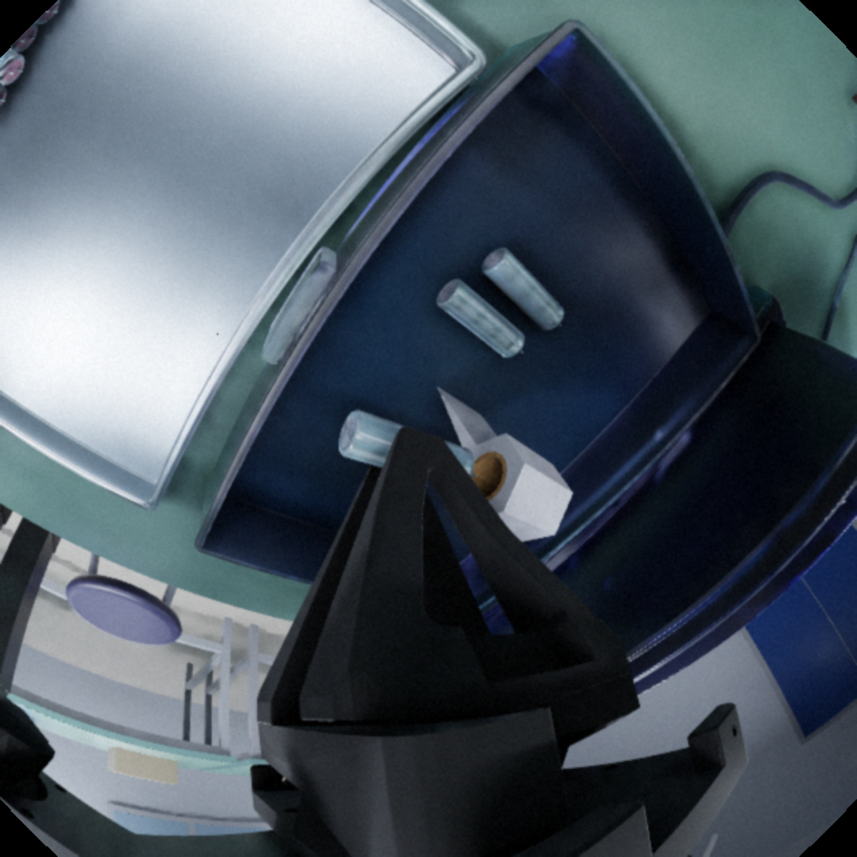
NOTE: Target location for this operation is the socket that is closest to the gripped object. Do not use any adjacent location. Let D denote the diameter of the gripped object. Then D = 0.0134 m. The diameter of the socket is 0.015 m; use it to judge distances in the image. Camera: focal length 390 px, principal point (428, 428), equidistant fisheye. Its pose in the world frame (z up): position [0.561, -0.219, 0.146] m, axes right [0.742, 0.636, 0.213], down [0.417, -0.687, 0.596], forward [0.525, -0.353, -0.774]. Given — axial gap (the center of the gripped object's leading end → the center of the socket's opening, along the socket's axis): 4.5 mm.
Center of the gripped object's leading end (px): (472, 471)
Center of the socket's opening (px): (485, 477)
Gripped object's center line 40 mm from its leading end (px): (362, 436)
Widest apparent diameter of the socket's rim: 45 px
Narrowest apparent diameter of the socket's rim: 30 px
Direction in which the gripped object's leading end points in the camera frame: [0.82, 0.30, 0.48]
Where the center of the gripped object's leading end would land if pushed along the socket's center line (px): (481, 476)

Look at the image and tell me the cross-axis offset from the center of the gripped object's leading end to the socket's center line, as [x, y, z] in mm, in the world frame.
[0.0, 1.3, 1.5]

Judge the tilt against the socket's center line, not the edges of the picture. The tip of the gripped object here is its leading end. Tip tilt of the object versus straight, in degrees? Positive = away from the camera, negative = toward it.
-3°

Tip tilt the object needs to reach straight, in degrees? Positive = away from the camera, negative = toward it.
+3°

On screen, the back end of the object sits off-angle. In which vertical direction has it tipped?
Down

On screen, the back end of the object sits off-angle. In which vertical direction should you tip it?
Up

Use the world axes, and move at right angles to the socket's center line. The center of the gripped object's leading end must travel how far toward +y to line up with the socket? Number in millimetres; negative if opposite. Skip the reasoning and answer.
1.3

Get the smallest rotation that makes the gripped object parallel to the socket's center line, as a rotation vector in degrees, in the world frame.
[0, -1, -8]

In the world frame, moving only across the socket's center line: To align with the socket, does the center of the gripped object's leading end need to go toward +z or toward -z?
+z
